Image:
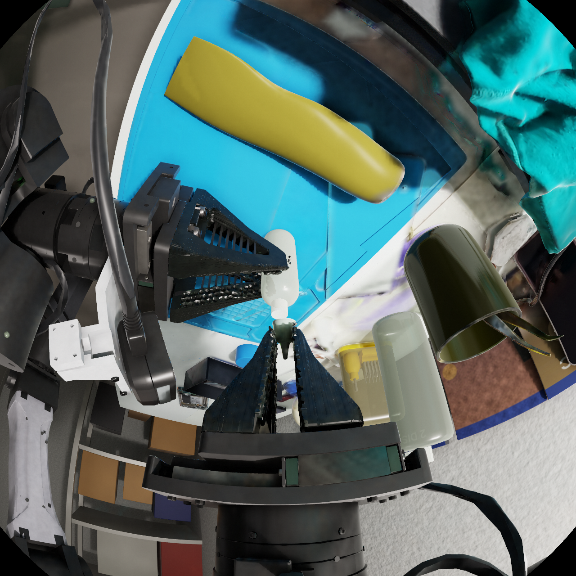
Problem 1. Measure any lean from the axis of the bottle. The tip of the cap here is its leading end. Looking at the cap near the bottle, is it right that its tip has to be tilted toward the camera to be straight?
No
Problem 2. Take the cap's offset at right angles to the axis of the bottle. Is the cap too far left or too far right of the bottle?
right
